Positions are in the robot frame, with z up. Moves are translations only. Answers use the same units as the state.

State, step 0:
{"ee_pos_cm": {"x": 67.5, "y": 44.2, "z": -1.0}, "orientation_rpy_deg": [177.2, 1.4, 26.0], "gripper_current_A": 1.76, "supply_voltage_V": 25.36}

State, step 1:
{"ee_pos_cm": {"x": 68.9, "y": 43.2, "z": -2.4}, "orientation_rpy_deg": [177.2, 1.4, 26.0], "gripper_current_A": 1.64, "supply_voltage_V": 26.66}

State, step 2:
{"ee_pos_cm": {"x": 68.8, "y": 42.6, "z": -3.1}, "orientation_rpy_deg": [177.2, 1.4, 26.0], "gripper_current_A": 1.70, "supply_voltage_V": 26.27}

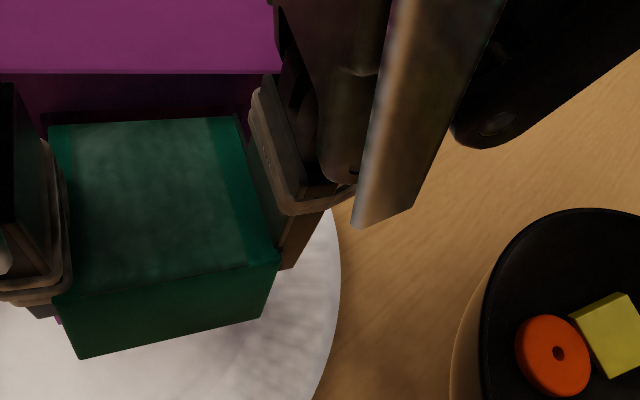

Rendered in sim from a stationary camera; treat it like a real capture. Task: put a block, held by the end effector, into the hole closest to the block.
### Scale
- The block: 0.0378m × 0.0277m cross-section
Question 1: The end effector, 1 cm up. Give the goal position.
{"x": 68.8, "y": 42.6, "z": -2.1}
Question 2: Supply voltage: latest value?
26.27 V
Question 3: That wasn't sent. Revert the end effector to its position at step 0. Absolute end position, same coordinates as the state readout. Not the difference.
{"x": 67.5, "y": 44.2, "z": -1.0}
